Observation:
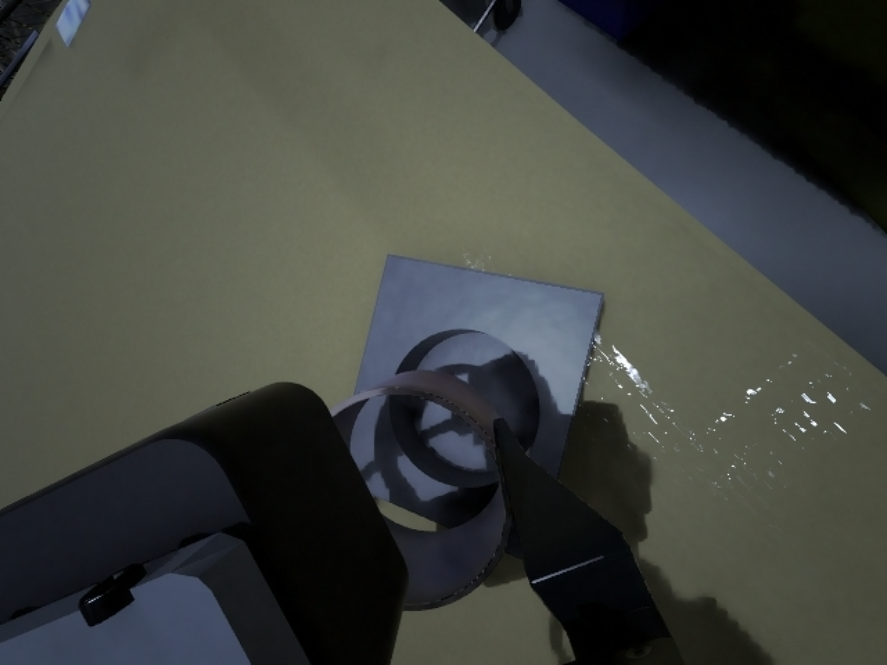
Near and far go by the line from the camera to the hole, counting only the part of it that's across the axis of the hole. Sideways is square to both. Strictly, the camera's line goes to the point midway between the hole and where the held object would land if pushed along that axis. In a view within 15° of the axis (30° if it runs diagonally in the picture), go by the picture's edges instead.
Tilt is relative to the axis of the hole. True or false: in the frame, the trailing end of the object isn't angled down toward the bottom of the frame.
False
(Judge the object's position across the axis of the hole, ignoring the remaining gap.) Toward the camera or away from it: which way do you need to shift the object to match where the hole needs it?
Toward
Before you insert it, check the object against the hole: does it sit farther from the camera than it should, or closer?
Farther
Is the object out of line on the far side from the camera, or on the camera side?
On the far side from the camera, 21 mm.
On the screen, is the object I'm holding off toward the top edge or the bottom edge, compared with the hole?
bottom
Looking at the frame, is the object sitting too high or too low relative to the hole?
Too low
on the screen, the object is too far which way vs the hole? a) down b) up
a
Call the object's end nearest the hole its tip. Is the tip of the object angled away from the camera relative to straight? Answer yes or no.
yes
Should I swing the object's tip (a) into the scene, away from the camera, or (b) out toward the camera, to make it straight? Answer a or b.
b
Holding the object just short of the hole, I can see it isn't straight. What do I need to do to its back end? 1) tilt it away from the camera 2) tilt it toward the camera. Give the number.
1
